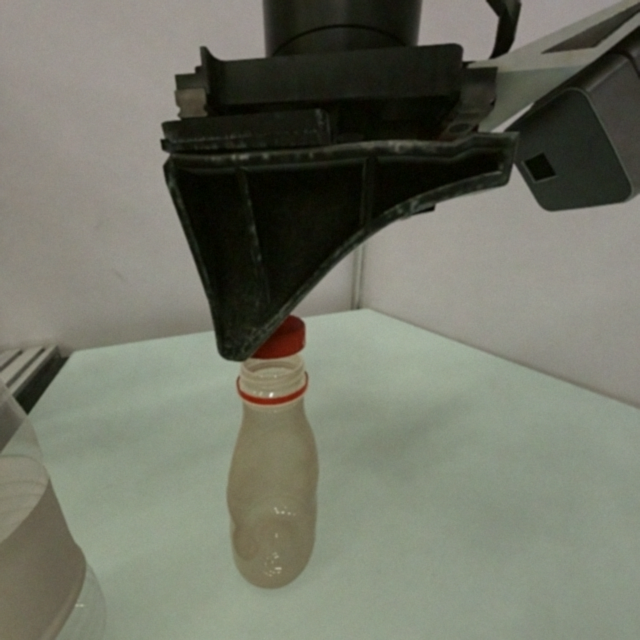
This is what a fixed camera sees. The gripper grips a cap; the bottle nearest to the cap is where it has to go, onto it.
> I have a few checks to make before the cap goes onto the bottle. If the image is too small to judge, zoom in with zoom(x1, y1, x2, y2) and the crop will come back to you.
zoom(190, 270, 330, 410)
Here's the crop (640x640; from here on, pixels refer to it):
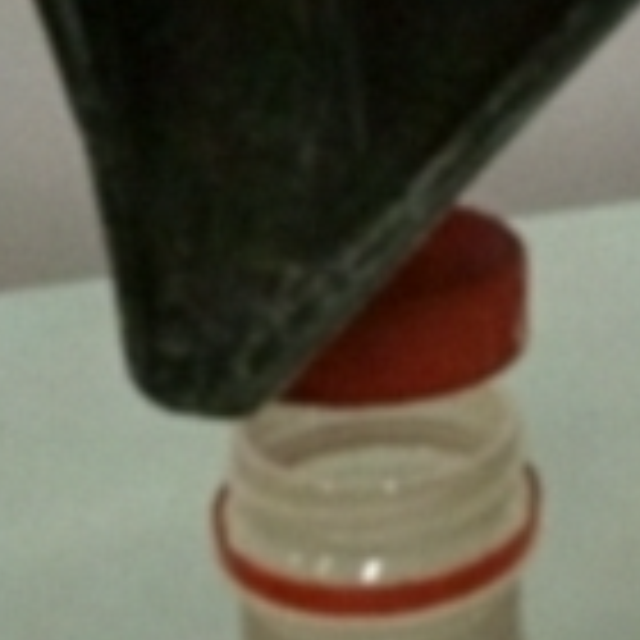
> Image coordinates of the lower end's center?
(363, 333)
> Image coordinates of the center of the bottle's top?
(378, 413)
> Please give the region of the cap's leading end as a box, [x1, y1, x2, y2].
[189, 274, 528, 410]
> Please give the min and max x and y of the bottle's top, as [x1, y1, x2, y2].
[233, 355, 519, 487]
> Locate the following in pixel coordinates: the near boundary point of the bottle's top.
(381, 487)
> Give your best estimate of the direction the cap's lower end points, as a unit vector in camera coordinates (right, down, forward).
[-0.05, 0.95, 0.32]
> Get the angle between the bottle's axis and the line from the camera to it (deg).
63
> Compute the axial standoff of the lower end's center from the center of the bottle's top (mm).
9.6
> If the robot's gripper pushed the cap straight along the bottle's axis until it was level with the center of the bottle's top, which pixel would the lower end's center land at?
(366, 404)
